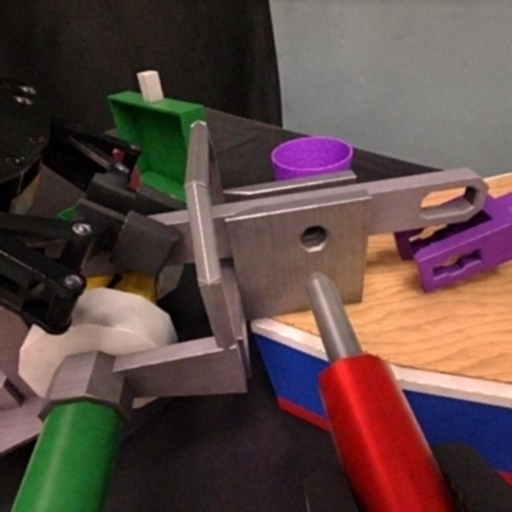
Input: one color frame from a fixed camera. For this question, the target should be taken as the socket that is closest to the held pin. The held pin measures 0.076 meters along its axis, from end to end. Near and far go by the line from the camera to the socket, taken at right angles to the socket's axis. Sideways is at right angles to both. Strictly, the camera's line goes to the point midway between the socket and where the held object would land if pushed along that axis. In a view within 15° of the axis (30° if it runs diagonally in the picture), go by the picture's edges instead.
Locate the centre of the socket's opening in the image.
[314, 238]
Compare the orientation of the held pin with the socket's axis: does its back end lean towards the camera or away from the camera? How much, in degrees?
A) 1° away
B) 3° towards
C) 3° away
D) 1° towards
C
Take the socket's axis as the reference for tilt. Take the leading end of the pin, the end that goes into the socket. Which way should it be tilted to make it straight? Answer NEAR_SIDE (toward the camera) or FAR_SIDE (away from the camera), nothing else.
FAR_SIDE
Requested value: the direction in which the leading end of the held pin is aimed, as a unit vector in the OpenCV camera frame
[-0.13, -0.64, 0.76]
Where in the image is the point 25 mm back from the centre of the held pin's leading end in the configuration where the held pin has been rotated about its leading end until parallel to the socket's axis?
[338, 343]
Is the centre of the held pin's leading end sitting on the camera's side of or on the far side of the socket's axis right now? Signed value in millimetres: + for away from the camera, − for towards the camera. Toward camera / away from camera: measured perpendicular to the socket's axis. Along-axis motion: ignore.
-4
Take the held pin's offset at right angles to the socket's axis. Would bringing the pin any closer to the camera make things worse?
Yes
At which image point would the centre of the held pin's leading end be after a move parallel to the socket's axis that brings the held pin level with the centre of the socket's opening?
[300, 234]
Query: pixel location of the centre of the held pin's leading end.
[315, 276]
